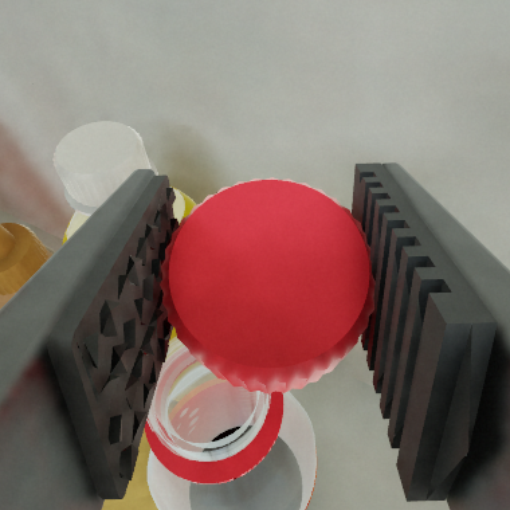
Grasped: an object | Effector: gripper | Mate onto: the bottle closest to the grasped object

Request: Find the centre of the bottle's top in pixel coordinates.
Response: (206, 383)

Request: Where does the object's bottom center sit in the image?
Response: (270, 299)

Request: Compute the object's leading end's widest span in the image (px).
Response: 179 px

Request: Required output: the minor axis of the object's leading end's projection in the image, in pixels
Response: 173 px

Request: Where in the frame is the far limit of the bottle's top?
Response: (199, 326)

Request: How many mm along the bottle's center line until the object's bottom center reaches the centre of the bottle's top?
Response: 22.8 mm

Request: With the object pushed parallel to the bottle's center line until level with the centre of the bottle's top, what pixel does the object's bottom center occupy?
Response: (270, 350)

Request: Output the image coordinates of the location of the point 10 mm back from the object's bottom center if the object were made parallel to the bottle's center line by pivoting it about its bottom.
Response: (270, 267)

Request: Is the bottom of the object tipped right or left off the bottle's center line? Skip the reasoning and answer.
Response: right

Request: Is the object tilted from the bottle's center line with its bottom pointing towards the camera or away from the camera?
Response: away

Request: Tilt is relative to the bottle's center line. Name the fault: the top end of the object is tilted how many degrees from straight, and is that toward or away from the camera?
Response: 11 degrees toward the camera

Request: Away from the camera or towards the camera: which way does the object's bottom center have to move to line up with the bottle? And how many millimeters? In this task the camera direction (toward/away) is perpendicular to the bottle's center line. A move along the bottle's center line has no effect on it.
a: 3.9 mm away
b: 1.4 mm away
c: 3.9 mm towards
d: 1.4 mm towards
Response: c

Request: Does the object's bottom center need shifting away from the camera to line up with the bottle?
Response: no

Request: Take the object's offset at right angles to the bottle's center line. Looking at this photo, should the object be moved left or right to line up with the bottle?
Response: It should be moved left.

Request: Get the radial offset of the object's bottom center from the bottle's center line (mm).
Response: 14.8 mm
